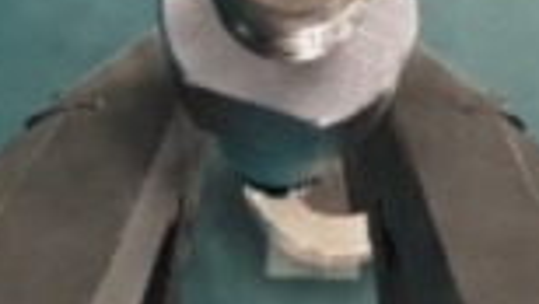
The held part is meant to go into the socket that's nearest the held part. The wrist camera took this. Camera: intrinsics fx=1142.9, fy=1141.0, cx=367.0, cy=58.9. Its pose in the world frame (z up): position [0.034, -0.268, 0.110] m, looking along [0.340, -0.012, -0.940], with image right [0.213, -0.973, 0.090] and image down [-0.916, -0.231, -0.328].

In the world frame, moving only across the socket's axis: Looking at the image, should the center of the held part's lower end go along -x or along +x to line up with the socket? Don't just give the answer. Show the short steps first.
Move right ≈ 7.8 mm, along [0.21, -0.98, 0.00]
Move toward the bottom of the picture ≈ -1.9 mm, along [-0.98, -0.21, 0.00]
x: 7.8 × 0.21 + -1.9 × -0.98 = 3.5 mm
Answer: +x

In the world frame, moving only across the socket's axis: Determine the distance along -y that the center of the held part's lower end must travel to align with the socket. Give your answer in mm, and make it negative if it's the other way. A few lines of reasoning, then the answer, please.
Move right ≈ 7.8 mm, along [0.21, -0.98, 0.00]
Move toward the bottom of the picture ≈ -1.9 mm, along [-0.98, -0.21, 0.00]
y: 7.8 × -0.98 + -1.9 × -0.21 = -7.2 mm
Answer: 7.2

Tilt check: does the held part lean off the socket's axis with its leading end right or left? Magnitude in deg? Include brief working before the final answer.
Leading end at (281, 156)
50 mm back along its center line: (288, 26)
If it were straight, that would be at (292, 3)
The difference has a component of 3.3 px left
At about 12.37 px/mm, that's 3.3 / 12.37 = 0.3 mm
Its top leans asin(0.3 / 50) = 0° that way
Answer: 0 degrees

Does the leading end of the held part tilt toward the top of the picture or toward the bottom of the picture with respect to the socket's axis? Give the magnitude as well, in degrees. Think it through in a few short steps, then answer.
Leading end at (281, 156)
50 mm back along its center line: (288, 26)
If it were straight, that would be at (292, 3)
The difference has a component of 23.1 px toward the bottom of the picture
At about 11.48 px/mm, that's 23.1 / 11.48 = 2.0 mm
Its top leans asin(2.0 / 50) = 2° that way, so its leading end points toward the top of the picture
Answer: 2 degrees up

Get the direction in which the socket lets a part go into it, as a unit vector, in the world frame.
[0.00, 0.00, -1.00]

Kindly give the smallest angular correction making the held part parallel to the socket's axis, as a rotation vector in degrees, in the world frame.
[0, 2, 0]

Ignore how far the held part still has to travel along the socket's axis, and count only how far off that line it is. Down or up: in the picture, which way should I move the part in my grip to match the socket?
up

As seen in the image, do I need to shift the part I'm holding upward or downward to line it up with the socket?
upward

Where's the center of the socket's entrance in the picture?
(340, 158)

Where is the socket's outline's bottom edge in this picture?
(339, 216)

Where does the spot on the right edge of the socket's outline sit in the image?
(399, 159)

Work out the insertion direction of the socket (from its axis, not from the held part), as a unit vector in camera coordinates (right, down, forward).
[-0.09, 0.33, 0.94]

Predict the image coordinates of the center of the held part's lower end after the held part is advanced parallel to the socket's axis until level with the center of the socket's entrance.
(279, 171)
